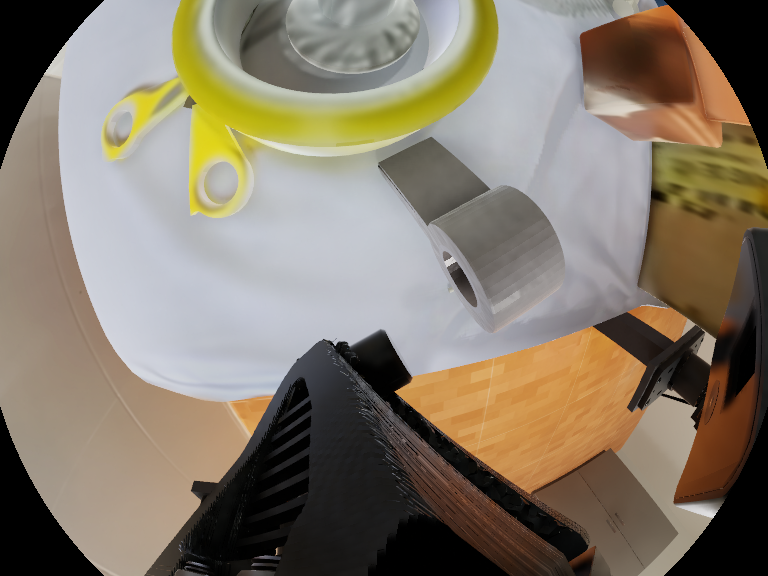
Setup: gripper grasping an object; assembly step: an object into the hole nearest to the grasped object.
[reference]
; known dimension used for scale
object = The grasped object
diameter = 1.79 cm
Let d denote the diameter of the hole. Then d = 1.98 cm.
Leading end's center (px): [399, 353]
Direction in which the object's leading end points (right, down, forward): [0.86, -0.50, 0.02]
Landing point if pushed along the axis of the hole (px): [478, 306]
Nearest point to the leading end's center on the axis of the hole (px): [383, 323]

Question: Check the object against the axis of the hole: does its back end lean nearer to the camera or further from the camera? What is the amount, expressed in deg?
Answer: 4° nearer

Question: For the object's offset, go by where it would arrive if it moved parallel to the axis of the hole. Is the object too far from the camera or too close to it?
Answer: Too close to the camera, by 4.1 mm.
